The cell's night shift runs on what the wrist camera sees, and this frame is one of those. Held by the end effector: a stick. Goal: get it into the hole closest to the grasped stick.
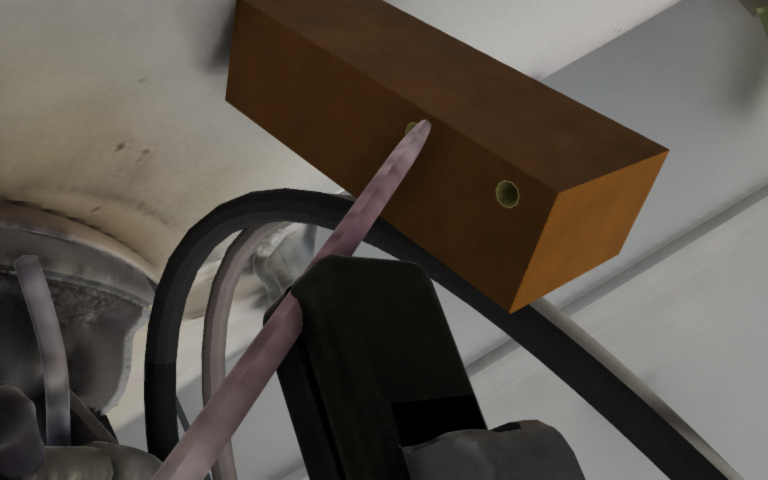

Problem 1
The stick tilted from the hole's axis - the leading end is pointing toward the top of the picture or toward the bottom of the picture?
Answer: Up
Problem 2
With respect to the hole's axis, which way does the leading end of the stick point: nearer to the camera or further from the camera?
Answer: Further
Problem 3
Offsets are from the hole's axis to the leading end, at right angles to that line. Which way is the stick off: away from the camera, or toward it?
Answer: toward
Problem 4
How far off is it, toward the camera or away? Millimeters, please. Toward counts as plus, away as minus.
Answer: +6.8 mm
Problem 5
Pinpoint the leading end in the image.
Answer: (425, 125)
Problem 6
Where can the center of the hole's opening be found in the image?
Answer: (414, 135)
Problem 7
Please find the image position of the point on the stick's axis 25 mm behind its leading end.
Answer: (385, 182)
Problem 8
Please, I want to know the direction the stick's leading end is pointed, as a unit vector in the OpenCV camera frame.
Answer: [0.32, -0.52, 0.79]
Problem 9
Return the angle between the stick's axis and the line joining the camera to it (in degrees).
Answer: 28
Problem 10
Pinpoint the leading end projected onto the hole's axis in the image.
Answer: (403, 137)
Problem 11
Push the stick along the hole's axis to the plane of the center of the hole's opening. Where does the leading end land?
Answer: (436, 122)
